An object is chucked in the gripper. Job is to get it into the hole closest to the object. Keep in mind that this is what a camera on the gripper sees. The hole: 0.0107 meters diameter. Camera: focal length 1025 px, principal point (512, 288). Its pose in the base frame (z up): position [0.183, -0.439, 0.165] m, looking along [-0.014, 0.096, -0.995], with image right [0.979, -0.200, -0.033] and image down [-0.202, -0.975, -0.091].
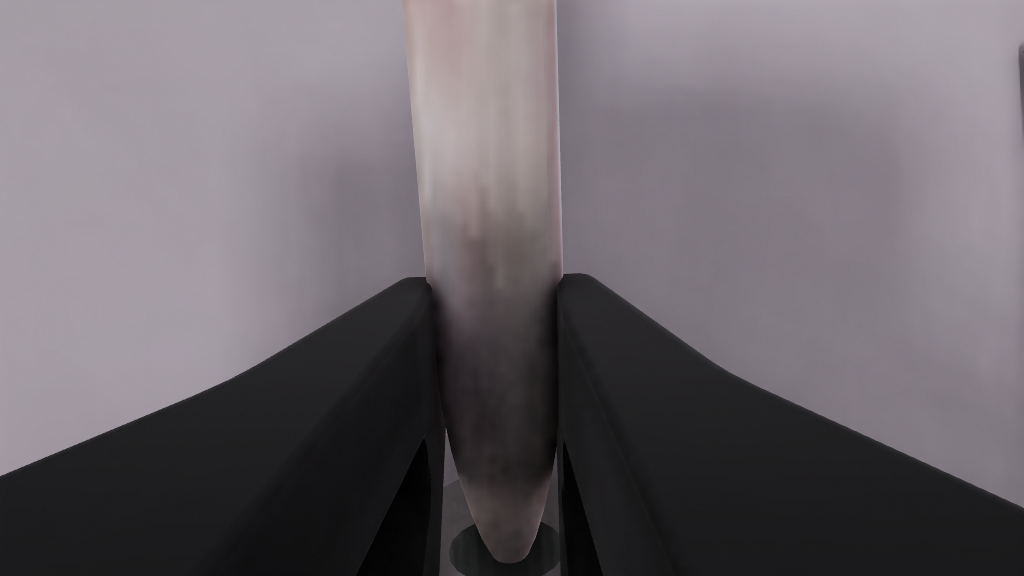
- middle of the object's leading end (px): (509, 551)
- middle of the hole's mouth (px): (506, 548)
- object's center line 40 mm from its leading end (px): (485, 122)
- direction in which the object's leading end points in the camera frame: [0.04, 0.91, 0.41]
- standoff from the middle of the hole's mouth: 0.9 mm

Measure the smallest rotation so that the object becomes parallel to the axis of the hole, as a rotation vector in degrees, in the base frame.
[-4, 1, 0]

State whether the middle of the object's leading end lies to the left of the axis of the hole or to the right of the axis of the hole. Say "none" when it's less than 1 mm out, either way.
none

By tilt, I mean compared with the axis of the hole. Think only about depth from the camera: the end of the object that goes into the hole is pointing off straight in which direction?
Away from the camera

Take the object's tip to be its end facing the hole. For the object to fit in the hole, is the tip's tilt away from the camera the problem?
Yes

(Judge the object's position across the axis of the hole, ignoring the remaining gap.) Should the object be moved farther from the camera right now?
Yes

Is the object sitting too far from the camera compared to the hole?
No

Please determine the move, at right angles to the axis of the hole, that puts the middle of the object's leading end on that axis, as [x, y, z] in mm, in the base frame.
[-0.3, 0.8, -1.6]

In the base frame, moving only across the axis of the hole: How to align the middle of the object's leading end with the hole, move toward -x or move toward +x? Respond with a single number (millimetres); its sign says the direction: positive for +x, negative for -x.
-0.3
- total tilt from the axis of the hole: 4°
